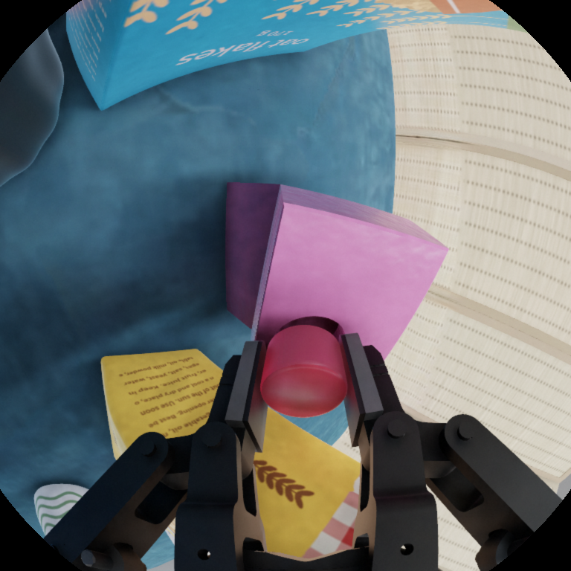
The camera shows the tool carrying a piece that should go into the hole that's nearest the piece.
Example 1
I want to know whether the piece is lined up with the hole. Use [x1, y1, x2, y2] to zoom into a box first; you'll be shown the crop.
[230, 260, 390, 420]
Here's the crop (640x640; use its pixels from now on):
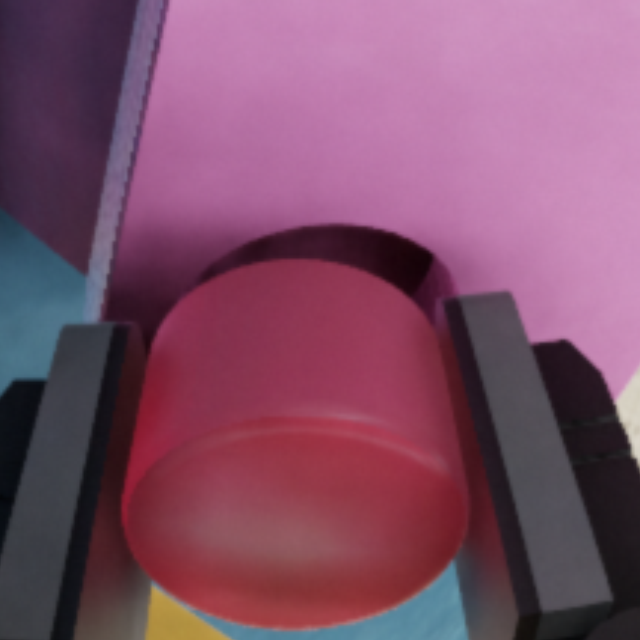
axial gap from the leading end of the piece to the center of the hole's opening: 6 mm
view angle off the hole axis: 48°
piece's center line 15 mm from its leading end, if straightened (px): (311,506)
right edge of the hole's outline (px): (463,313)
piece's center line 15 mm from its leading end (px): (295,491)
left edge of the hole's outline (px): (170,358)
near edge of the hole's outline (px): (302,226)
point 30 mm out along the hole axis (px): (357,593)
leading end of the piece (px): (295,381)
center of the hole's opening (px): (317,337)
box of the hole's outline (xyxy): [168, 224, 462, 428]

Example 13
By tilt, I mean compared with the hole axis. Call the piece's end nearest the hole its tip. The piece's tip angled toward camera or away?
away

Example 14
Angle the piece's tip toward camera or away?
toward
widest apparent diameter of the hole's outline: 297 px
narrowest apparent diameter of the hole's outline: 201 px

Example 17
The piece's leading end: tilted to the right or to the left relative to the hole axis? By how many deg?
4° right

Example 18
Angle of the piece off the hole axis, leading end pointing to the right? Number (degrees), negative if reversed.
4
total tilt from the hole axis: 10°
